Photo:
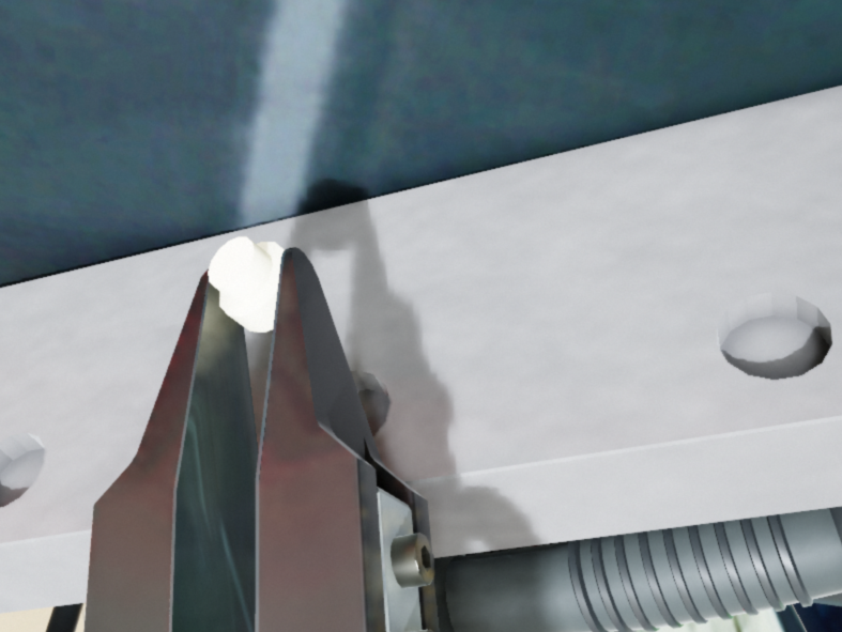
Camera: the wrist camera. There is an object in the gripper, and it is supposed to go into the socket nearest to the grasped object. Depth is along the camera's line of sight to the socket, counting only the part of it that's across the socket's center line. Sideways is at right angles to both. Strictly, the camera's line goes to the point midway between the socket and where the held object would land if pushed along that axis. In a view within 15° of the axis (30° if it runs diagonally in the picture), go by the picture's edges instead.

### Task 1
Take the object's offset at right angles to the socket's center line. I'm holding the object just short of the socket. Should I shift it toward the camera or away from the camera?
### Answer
I should shift it away from the camera.
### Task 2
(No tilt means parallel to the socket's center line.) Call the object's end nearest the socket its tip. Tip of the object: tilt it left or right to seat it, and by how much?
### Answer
Left by 15°
